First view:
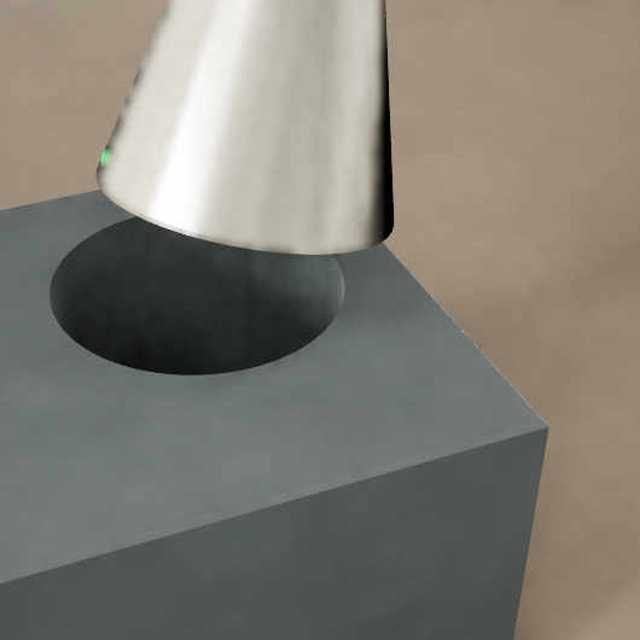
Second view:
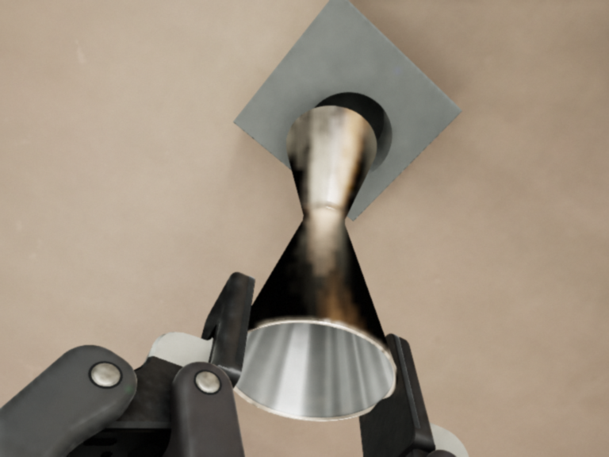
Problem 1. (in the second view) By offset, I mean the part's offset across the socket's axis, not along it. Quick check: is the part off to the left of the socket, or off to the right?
It's off to the left.

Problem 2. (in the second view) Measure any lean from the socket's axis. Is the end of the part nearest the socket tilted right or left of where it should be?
right

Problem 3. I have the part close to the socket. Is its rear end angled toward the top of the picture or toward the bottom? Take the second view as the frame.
Bottom

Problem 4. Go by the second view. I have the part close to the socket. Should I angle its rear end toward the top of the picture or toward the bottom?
Top

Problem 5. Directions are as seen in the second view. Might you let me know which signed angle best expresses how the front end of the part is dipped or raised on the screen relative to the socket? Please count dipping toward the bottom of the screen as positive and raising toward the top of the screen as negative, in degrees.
-17°
